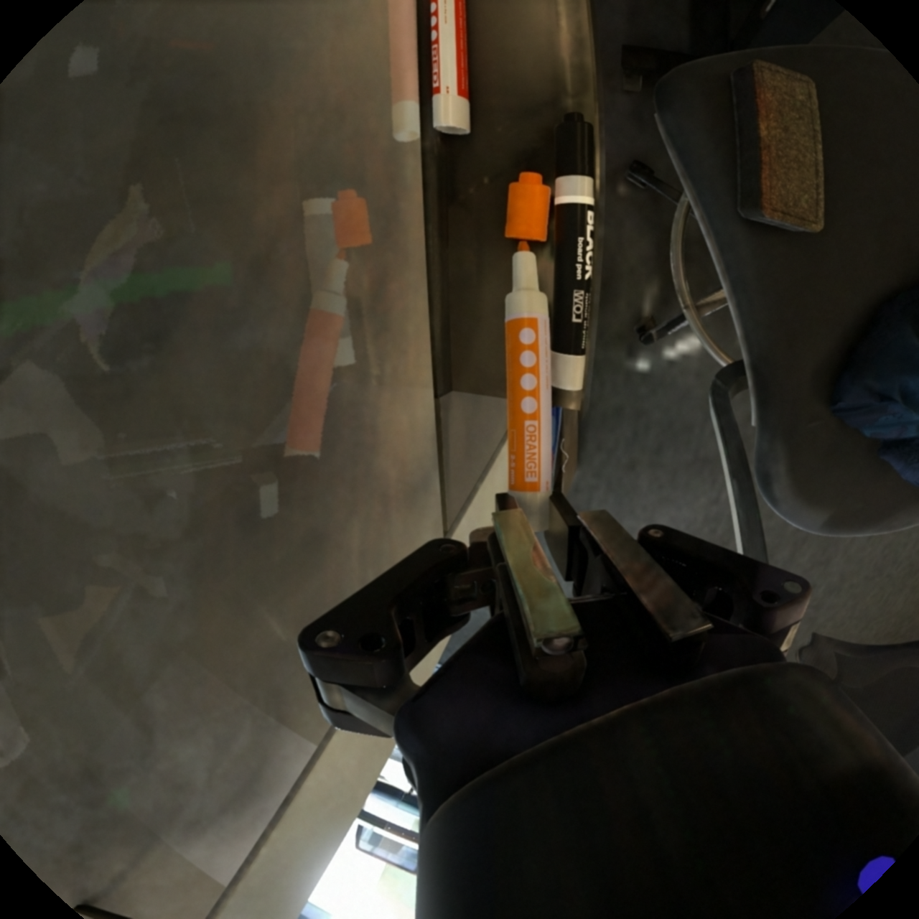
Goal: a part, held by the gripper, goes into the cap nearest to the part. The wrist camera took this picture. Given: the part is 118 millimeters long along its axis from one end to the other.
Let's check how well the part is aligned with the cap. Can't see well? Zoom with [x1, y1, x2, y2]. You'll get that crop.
[470, 190, 580, 300]
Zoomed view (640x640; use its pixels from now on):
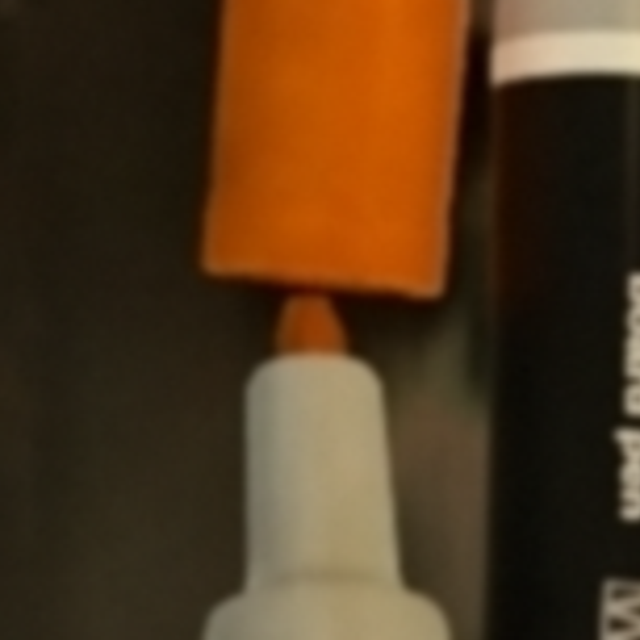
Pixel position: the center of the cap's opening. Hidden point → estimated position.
[321, 282]
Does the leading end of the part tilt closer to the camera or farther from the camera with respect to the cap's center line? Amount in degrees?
farther, 25°
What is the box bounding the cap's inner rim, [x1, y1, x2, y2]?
[229, 271, 414, 293]
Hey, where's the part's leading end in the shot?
[308, 299]
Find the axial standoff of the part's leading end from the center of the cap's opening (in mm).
1.8 mm
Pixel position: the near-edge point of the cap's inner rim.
[322, 278]
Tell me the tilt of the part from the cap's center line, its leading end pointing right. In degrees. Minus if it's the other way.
-8
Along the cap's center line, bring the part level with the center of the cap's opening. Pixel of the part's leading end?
[310, 275]
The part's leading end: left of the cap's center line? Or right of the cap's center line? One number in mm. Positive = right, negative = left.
-0.9
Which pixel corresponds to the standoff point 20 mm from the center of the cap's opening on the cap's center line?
[297, 536]
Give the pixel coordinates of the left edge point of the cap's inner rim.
[227, 272]
